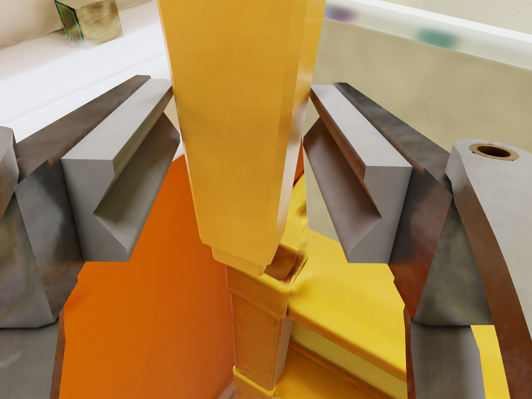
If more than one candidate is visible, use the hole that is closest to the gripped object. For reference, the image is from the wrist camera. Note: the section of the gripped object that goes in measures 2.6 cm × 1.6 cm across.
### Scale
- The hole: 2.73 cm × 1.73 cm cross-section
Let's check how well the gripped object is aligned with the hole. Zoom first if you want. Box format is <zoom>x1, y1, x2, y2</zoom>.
<zoom>110, 70, 370, 330</zoom>
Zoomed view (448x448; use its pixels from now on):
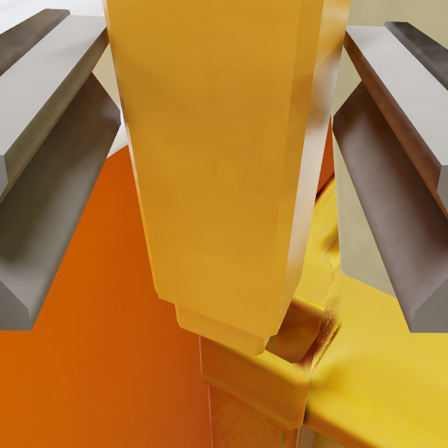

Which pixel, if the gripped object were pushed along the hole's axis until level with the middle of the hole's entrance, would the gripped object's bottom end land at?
[228, 323]

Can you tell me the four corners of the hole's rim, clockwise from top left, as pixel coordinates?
[245, 283], [326, 322], [297, 367], [213, 323]

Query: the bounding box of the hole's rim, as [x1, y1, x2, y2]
[213, 283, 326, 367]

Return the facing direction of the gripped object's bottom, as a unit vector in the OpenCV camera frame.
[-0.05, 0.58, 0.81]

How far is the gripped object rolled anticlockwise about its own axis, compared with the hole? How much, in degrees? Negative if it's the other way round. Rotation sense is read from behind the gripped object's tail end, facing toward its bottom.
+9

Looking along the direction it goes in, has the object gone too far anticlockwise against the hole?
Yes

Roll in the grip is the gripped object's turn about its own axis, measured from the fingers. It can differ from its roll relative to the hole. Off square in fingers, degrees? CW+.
+23°

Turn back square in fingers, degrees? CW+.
-23°

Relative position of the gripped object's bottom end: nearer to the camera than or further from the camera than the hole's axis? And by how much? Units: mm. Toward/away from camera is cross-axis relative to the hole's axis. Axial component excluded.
0.6 mm nearer

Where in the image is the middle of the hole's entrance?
[270, 323]

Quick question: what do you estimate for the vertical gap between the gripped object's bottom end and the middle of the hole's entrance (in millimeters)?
2.8

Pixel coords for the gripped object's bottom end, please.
[228, 317]

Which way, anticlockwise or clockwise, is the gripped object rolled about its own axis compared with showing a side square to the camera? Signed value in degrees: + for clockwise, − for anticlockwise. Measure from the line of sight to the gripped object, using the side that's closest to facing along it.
+23

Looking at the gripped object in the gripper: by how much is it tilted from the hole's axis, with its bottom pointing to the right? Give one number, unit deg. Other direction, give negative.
-1

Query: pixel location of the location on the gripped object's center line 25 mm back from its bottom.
[228, 271]

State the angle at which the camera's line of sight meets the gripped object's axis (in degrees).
27

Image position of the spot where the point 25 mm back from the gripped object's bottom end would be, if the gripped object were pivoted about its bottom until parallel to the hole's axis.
[228, 260]

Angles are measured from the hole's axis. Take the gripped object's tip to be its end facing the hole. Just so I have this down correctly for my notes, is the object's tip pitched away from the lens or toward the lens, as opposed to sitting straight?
Away

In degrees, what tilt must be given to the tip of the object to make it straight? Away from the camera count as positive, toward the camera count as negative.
-8°

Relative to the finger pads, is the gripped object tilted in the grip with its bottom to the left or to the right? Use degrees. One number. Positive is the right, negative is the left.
+1

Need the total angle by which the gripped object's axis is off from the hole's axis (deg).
8
